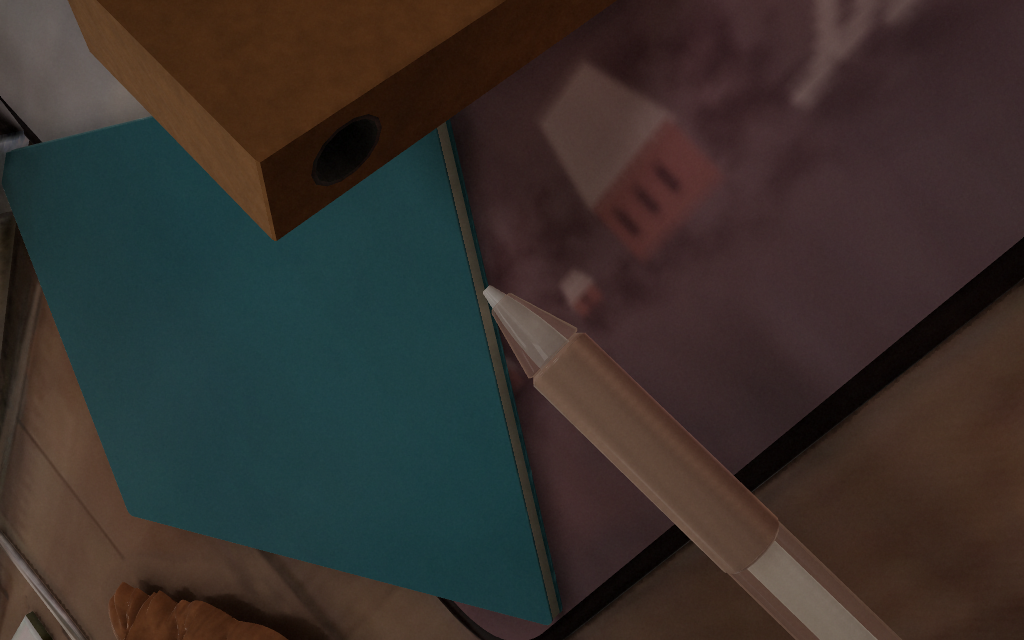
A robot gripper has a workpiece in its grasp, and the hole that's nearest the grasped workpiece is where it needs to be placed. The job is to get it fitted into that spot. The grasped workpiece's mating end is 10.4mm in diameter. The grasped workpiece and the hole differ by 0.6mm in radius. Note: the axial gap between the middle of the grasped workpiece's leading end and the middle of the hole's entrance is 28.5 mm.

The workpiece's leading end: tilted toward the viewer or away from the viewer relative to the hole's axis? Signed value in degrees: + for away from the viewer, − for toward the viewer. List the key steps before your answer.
If it were straight, the workpiece would be seen about 75° from end-on
It's seen about 83° from end-on
Its rear end leans 83 - 75 = 8° away from the viewer, so its leading end points toward the viewer
Answer: -8
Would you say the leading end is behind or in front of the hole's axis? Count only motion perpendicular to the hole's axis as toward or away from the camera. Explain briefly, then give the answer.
Leading end at (486, 288), hole at (347, 151)
Gap along the axis ≈ 28.5 mm
Pushed straight in, it lands at (352, 158)
Its miss has a component of 9.1 px away from the viewer
Scale that way ≈ 3.19 px/mm
Offset = 9.1 / 3.19 = 2.9 mm
Answer: Behind
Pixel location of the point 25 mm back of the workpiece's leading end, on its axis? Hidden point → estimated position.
(615, 413)
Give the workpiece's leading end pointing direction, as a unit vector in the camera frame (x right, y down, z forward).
[-0.72, -0.69, 0.08]
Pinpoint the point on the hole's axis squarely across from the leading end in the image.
(483, 283)
